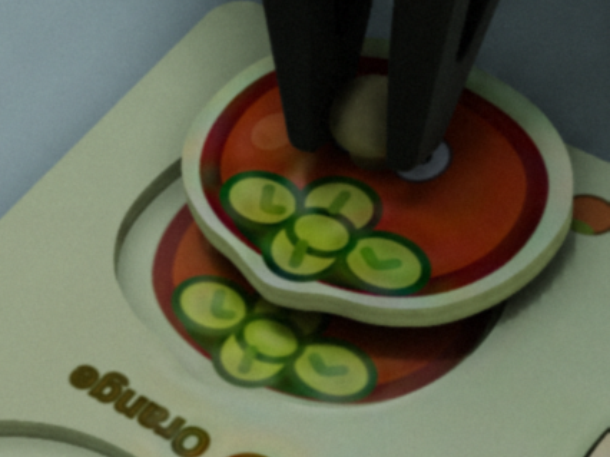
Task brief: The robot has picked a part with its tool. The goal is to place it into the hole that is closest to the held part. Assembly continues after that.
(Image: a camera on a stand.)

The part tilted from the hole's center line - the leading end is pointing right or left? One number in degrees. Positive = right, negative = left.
0

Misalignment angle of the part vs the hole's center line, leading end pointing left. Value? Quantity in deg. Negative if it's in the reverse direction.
0

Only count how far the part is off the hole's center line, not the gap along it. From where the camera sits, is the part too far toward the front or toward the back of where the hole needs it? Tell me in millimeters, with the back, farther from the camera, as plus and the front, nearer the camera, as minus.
+7.0 mm

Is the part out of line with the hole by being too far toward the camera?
No

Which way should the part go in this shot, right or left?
It should go left.

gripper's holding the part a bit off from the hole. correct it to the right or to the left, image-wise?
to the left
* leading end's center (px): [375, 187]
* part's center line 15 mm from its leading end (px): [370, 113]
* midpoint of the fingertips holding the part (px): [363, 151]
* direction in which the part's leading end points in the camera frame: [0.13, 0.69, 0.72]

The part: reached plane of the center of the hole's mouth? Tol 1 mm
no
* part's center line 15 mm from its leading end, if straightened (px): [369, 112]
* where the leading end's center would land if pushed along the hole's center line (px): [377, 214]
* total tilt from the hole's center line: 1°
